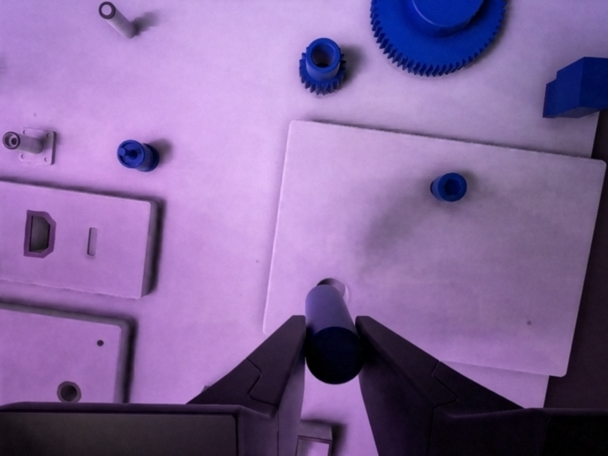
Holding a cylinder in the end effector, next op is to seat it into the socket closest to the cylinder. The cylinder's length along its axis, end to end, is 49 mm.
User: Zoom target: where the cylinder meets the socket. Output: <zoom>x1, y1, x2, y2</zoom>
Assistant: <zoom>230, 230, 390, 390</zoom>
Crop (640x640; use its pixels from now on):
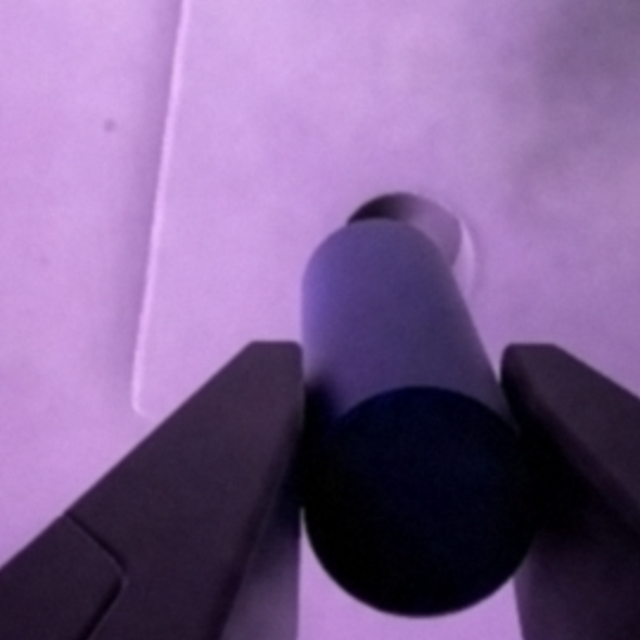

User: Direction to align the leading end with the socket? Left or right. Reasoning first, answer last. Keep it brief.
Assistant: Leading end at (377, 293), socket at (403, 261)
Gap along the axis ≈ 27.1 mm
Pushed straight in, it lands at (369, 231)
Its miss has a component of 33.8 px left
Scale that way ≈ 8.22 px/mm
Offset = 33.8 / 8.22 = 4.1 mm
Final answer: Right

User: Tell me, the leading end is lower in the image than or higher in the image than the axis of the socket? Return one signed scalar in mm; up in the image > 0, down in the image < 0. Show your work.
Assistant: Leading end at (377, 293), socket at (403, 261)
Gap along the axis ≈ 27.1 mm
Pushed straight in, it lands at (369, 231)
Its miss has a component of 29.9 px up in the image
Scale that way ≈ 8.09 px/mm
Offset = 29.9 / 8.09 = 3.7 mm
Final answer: 3.7

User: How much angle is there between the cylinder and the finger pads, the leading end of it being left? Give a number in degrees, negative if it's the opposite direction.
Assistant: 0

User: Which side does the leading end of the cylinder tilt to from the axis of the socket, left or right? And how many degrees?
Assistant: Left, 1 degree
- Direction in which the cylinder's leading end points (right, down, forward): [0.00, -0.06, 1.00]
